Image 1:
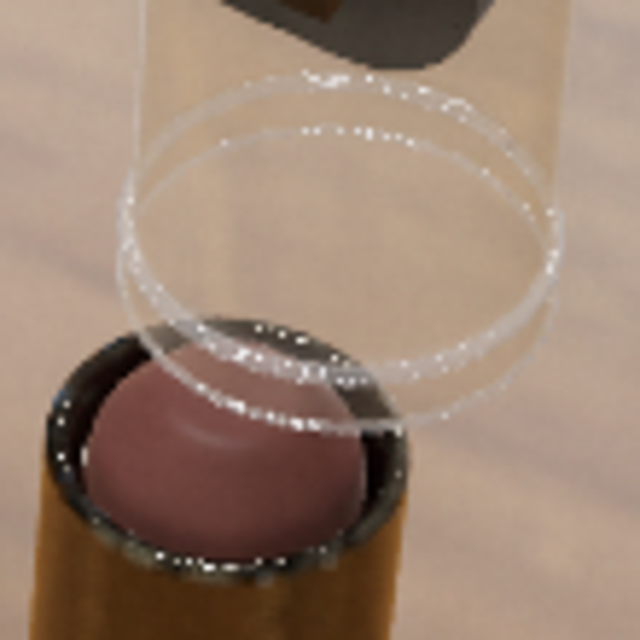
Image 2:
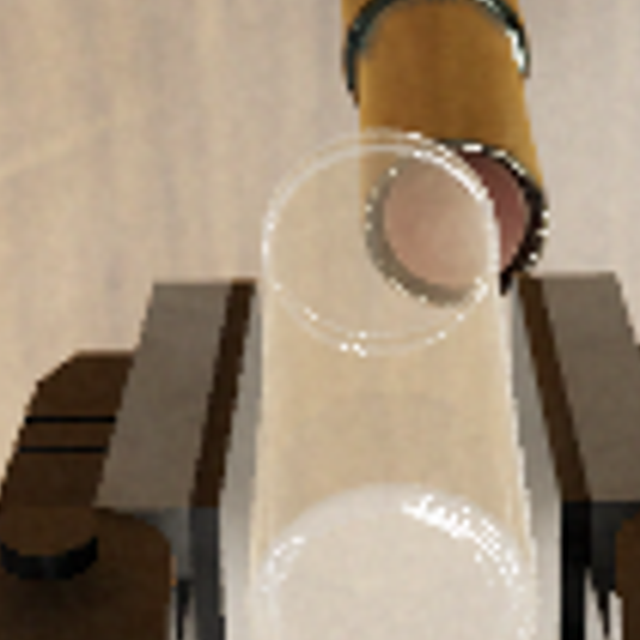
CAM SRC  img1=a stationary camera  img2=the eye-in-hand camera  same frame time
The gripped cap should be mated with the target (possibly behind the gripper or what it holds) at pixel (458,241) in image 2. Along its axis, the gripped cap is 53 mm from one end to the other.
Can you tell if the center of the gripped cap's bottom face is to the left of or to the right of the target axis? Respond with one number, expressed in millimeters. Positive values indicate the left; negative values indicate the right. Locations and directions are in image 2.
+6
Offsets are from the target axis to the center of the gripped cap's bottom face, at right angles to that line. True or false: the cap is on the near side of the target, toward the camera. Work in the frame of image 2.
True
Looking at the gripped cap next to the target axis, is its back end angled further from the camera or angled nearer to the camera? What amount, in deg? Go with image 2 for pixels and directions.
1° further
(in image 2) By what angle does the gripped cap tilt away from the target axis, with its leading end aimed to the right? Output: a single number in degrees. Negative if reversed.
0
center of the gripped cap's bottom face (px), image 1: (337, 280)
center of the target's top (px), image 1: (234, 389)
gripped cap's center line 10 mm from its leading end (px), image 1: (351, 99)
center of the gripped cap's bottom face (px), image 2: (380, 235)
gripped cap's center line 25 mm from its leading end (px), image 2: (385, 388)
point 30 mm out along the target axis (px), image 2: (479, 419)
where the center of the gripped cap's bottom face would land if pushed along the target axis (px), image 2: (379, 226)
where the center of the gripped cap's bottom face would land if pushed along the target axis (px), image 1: (334, 310)
